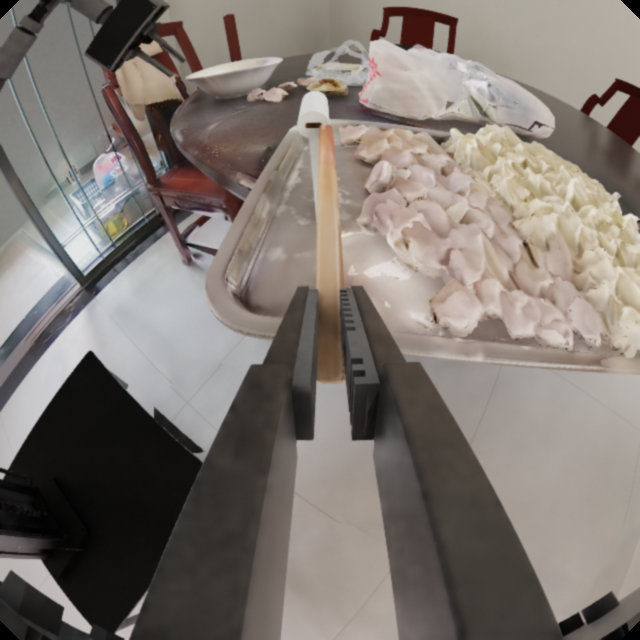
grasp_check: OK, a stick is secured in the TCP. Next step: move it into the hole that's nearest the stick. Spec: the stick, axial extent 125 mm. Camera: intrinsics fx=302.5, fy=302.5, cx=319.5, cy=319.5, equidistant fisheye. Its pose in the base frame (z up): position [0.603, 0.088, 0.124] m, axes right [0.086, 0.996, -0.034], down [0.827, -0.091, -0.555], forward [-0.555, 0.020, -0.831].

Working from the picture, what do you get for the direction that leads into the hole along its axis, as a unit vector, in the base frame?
[-1.00, 0.09, 0.00]

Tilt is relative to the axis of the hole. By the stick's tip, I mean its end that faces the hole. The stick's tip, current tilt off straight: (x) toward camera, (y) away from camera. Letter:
x

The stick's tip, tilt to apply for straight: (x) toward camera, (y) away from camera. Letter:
y

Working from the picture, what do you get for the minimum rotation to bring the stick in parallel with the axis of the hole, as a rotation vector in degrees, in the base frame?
[-1, -11, 0]

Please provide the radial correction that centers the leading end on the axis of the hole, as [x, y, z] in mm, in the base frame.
[-0.5, -6.2, 0.0]
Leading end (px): (325,126)
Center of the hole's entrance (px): (313,125)
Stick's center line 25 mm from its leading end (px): (326,153)
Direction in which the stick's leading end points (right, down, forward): [0.00, -0.93, 0.38]
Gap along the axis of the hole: 1.8 mm
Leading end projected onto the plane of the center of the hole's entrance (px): (325,125)
